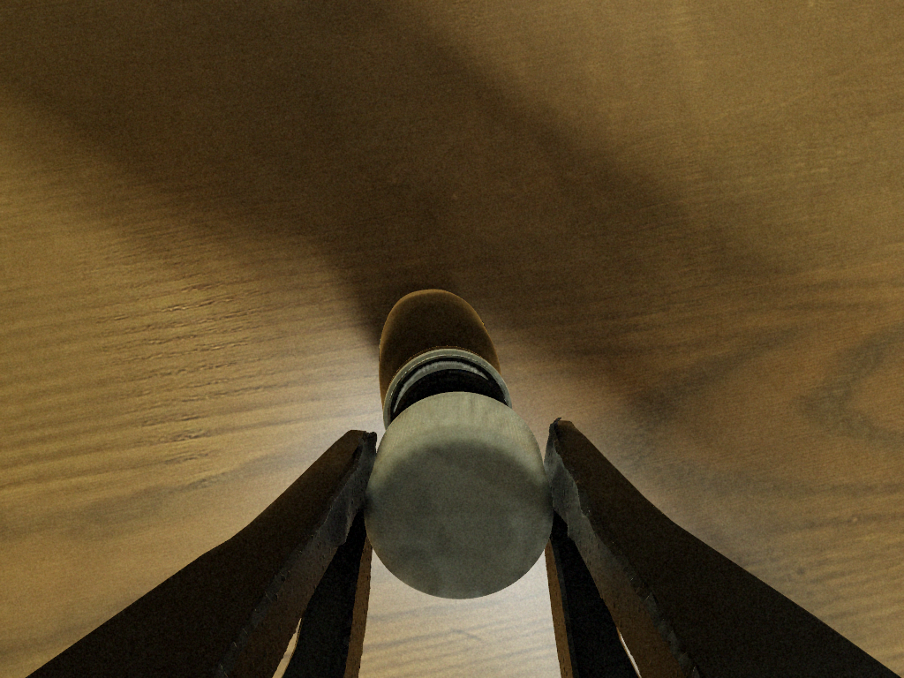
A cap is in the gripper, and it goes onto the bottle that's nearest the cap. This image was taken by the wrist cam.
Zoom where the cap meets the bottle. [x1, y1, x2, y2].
[360, 330, 660, 630]
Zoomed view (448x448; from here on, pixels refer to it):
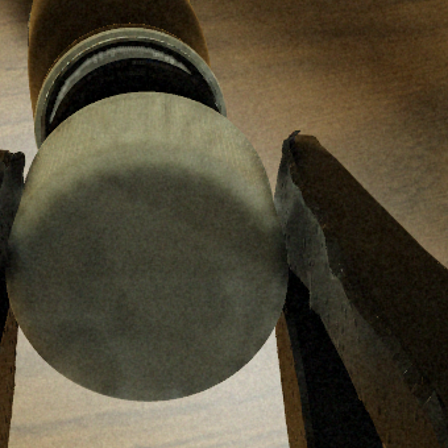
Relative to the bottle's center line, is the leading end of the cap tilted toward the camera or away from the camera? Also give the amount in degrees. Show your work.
Leading end at [146, 210]
10 mm back along its center line: [146, 252]
If it were straight, that would be at [155, 243]
The difference has a component of 7.2 px away from the camera
At about 9.01 px/mm, that's 7.2 / 9.01 = 0.8 mm
Its back end leans asin(0.8 / 10) = 5° that way, so its leading end points toward the camera
Final answer: Toward, 5 degrees
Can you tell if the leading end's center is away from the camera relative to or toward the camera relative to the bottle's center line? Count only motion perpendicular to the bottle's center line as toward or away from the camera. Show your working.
Leading end at [146, 210], bottle at [137, 146]
Gap along the axis ≈ 14.6 mm
Pushed straight on, it lands at [137, 173]
Its miss has a component of 25.7 px away from the camera
Scale that way ≈ 7.13 px/mm
Offset = 25.7 / 7.13 = 3.6 mm
Final answer: Away
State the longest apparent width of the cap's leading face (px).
249 px
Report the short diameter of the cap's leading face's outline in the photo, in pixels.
230 px
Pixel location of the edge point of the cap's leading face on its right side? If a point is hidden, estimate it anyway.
[269, 183]
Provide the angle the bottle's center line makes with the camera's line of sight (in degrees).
16 degrees
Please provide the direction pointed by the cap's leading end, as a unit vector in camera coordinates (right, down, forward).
[0.01, -0.21, 0.98]
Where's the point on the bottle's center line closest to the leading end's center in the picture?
[147, 180]
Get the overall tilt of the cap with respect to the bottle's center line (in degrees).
8 degrees
